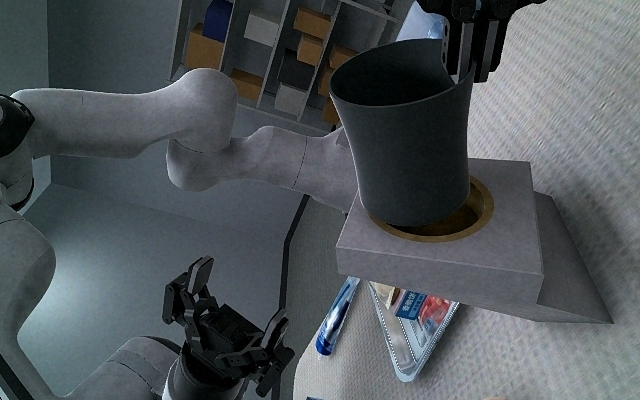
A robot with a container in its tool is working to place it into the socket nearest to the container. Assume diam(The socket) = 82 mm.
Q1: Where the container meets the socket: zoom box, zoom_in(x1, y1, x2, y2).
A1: zoom_in(260, 0, 540, 280)
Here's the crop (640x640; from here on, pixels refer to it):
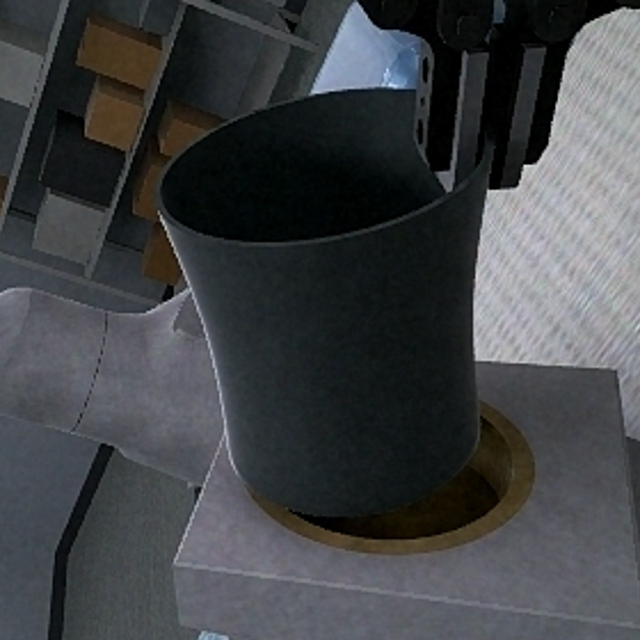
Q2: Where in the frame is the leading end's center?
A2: (350, 433)
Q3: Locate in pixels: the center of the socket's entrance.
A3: (382, 456)
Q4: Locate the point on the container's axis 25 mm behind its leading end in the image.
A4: (343, 373)
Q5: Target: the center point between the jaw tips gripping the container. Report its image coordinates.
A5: (476, 152)
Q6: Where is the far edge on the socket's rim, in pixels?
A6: (383, 387)
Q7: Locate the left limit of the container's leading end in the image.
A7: (231, 439)
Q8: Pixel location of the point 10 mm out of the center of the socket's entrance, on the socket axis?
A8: (383, 431)
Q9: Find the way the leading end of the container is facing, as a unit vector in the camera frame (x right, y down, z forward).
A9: [0.23, 0.74, 0.63]
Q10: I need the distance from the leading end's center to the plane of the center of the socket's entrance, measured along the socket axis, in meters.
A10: 0.0081
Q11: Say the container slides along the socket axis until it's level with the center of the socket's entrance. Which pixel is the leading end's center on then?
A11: (350, 452)
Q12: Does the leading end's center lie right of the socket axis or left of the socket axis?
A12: left
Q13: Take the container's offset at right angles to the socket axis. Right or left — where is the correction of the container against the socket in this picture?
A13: Right
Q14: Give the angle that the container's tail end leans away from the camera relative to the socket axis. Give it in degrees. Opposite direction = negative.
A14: -4.0
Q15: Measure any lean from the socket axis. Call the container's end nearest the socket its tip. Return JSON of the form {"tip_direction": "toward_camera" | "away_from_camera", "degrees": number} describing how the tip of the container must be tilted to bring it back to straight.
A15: {"tip_direction": "toward_camera", "degrees": 4.0}
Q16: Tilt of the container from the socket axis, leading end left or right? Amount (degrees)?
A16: 6.4 deg right
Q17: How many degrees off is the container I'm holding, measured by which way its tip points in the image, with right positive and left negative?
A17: 6.4°
